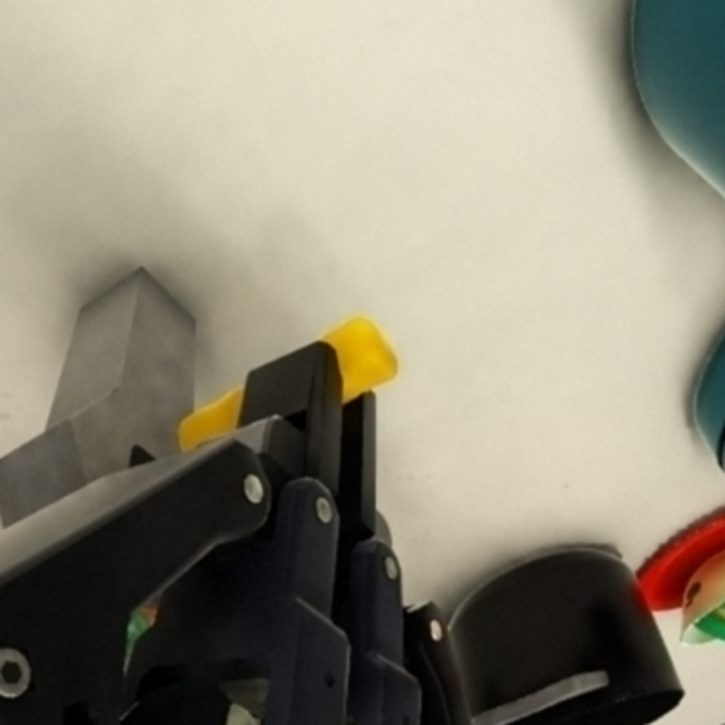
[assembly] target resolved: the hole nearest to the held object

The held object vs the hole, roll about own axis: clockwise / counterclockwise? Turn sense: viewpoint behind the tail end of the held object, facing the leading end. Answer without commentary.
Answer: Counterclockwise
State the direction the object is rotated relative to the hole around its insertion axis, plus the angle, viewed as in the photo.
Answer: counterclockwise, 17°
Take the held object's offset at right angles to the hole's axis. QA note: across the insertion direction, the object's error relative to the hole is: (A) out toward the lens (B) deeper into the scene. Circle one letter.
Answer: B
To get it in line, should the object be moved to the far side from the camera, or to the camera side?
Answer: To the camera side, 10.0 mm.
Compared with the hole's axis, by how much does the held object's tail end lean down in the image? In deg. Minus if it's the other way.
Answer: -1
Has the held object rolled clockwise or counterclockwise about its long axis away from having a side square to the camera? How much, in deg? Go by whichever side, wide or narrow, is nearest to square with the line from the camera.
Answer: Clockwise, 34 deg
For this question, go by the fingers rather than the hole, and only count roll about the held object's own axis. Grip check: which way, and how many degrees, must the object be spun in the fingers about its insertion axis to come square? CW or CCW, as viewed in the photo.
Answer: CW 18°
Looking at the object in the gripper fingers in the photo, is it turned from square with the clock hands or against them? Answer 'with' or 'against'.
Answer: against
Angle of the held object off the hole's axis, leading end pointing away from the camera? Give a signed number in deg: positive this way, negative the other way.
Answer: -1
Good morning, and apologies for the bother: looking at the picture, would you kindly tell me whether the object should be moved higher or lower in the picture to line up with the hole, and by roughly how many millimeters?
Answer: Lower, by 2.3 mm
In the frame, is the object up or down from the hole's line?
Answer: It's up from the line in the frame.
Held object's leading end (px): [190, 452]
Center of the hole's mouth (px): [150, 483]
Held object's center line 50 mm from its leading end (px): [375, 346]
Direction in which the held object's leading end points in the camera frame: [-0.79, 0.54, 0.29]
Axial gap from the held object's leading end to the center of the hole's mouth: 7.2 mm
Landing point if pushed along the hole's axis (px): [166, 464]
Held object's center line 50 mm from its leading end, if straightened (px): [377, 349]
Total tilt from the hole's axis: 1 deg
